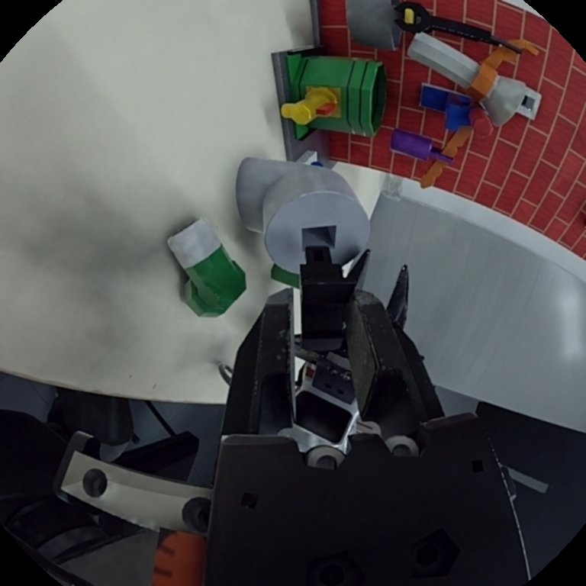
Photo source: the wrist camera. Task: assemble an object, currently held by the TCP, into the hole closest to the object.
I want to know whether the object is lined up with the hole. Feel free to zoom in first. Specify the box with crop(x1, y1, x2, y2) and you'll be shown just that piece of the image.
crop(280, 170, 450, 340)
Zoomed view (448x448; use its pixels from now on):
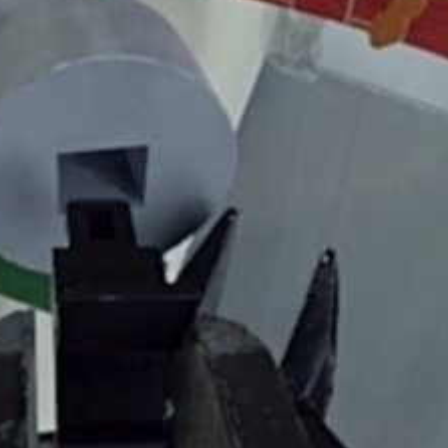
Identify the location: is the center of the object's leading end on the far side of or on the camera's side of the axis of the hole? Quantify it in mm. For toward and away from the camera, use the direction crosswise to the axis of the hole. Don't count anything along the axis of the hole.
5.3 mm to the camera's side
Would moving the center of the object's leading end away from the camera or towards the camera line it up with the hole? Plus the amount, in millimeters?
5.3 mm away
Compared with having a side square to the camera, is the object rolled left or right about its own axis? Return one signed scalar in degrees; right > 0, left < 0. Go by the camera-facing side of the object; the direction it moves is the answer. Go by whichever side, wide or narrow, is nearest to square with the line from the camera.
8
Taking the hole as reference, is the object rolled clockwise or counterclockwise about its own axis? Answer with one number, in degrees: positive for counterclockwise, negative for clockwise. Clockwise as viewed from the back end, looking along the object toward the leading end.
-2
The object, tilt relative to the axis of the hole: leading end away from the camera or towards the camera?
away
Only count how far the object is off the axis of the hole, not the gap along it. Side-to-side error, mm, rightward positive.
-3.2 mm
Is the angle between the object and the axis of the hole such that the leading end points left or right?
right
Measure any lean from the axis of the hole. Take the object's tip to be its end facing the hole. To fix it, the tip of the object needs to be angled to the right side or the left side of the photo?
It needs to be angled to the left side.
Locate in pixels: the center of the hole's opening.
(102, 181)
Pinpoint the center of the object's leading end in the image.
(95, 214)
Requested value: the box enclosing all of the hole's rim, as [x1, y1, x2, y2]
[56, 144, 149, 215]
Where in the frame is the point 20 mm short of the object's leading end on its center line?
(104, 288)
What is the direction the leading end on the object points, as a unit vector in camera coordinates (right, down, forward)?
[-0.01, -0.74, 0.67]
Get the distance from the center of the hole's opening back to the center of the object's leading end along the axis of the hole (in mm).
15.0
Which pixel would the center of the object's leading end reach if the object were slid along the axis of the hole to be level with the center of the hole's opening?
(82, 166)
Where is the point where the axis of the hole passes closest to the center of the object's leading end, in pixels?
(116, 229)
